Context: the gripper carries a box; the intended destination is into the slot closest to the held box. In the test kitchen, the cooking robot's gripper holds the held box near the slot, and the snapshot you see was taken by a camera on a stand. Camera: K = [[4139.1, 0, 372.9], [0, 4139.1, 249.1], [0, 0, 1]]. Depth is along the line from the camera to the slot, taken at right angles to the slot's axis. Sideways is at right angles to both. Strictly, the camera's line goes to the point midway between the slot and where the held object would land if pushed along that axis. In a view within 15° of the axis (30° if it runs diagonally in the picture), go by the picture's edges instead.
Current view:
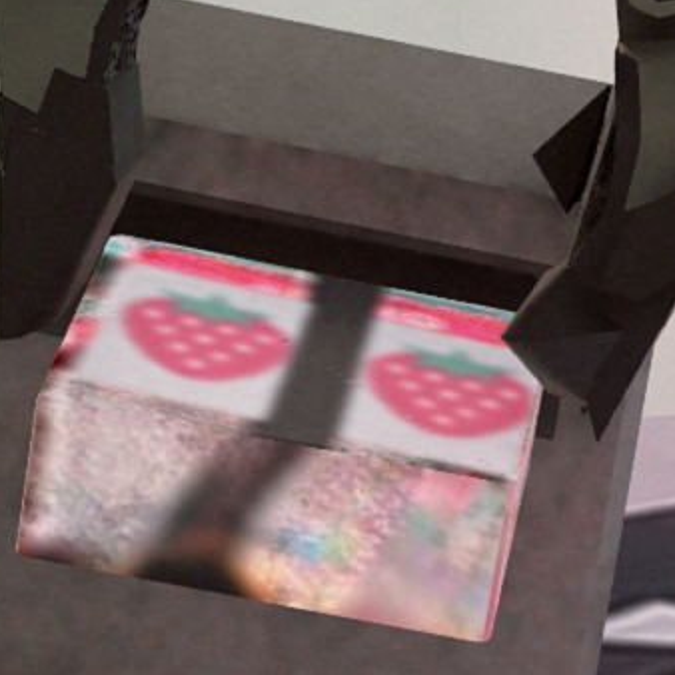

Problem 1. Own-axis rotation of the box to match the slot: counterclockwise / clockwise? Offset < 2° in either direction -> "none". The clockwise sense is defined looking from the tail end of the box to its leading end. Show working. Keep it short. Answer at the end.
Across its leading end, its midline runs from (101, 302) to (543, 391)
Matched to the slot, that would run from (101, 302) to (543, 391)
So it's rolled about 0°
So: none
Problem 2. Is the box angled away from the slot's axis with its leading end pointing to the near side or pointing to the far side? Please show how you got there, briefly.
If it were straight, the box would be seen about 28° from end-on
It's seen about 20° from end-on
Its tail end leans 28 - 20 = 8° to the near side, so its leading end points to the far side
So: Far side
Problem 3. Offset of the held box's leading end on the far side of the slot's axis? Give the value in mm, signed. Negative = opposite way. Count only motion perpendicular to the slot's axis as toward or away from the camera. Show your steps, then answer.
Leading end at (320, 346), slot at (301, 301)
Gap along the axis ≈ 6.7 mm
Pushed straight in, it lands at (332, 322)
Its miss has a component of 4.4 px to the far side
Scale that way ≈ 7.48 px/mm
Offset = 4.4 / 7.48 = 0.6 mm
So: 0.6
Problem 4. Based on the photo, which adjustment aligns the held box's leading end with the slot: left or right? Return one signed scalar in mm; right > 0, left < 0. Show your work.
Leading end at (320, 346), slot at (301, 301)
Gap along the axis ≈ 6.7 mm
Pushed straight in, it lands at (332, 322)
Its miss has a component of 37.5 px right
Scale that way ≈ 8.44 px/mm
Offset = 37.5 / 8.44 = 4.4 mm
So: -4.4
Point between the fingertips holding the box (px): (299, 387)
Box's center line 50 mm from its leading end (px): (239, 485)
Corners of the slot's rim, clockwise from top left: (86, 183), (539, 275), (516, 420), (70, 327)
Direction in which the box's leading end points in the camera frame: [0.16, -0.27, 0.95]
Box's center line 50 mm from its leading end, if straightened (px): (221, 544)
